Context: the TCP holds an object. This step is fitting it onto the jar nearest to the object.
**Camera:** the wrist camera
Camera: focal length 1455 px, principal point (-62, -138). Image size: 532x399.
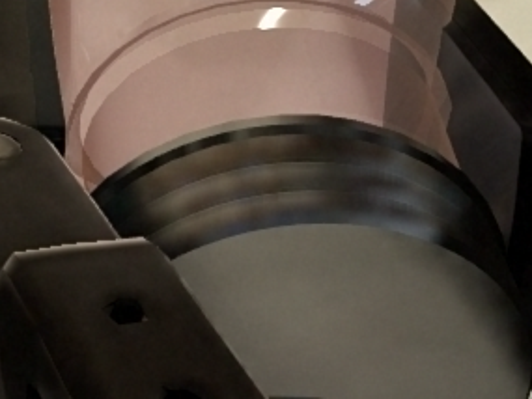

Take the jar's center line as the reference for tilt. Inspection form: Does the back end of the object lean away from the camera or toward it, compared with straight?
The back end leans 8° toward the camera.

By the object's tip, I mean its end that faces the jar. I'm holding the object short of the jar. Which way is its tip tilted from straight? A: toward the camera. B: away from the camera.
B

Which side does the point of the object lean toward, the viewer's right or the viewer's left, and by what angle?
The viewer's left, 2°

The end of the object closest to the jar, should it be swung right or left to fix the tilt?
It should be swung right.

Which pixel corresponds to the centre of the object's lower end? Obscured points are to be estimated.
(270, 289)

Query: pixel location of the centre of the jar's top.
(279, 236)

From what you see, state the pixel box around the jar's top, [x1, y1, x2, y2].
[93, 111, 470, 344]

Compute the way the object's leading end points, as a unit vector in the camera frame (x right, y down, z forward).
[0.03, -0.51, 0.86]

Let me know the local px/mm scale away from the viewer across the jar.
6.2

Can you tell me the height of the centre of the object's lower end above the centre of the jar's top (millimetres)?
6

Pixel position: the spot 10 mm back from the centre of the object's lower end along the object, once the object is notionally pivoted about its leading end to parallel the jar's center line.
(286, 383)

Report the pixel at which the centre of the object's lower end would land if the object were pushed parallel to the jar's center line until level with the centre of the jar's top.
(261, 241)
